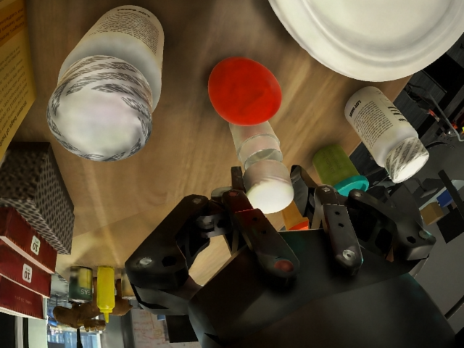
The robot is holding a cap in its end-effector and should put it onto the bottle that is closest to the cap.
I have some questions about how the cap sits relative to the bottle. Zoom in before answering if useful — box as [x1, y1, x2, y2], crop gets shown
[210, 120, 310, 220]
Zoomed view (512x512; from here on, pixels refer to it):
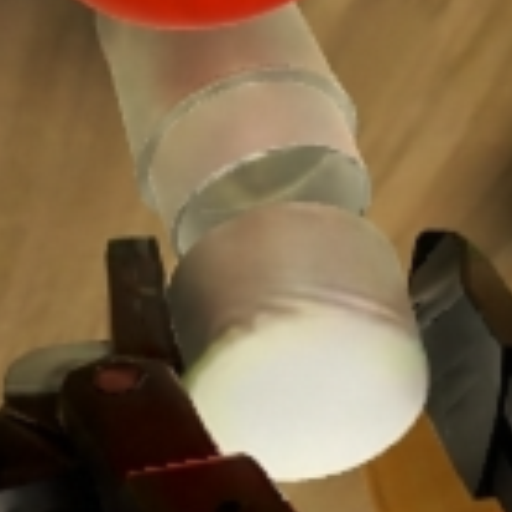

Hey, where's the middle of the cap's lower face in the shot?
(284, 295)

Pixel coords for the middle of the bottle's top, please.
(272, 219)

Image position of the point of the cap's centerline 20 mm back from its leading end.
(308, 407)

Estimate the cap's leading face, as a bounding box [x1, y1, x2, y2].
[165, 202, 400, 378]

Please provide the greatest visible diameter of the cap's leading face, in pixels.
239 px

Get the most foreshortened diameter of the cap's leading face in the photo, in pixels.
171 px

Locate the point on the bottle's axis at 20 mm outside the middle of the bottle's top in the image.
(314, 337)

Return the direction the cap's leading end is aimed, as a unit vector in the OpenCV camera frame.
[-0.06, -0.68, 0.73]

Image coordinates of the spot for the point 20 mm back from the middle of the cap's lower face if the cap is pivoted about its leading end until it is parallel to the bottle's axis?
(326, 420)

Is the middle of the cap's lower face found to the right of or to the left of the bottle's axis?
Left

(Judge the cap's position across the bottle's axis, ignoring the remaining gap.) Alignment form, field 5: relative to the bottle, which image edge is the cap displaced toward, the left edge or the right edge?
Left edge

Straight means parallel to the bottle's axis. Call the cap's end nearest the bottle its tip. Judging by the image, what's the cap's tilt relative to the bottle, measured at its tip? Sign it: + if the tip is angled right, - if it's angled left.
5°

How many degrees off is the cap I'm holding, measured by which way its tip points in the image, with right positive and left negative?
5°

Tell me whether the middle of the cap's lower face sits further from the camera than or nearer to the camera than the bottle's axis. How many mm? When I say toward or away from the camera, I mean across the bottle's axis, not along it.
Further, 3 mm

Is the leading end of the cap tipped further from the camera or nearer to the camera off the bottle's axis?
Further

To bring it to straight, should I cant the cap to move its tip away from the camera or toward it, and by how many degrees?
Tip toward the camera, 12°
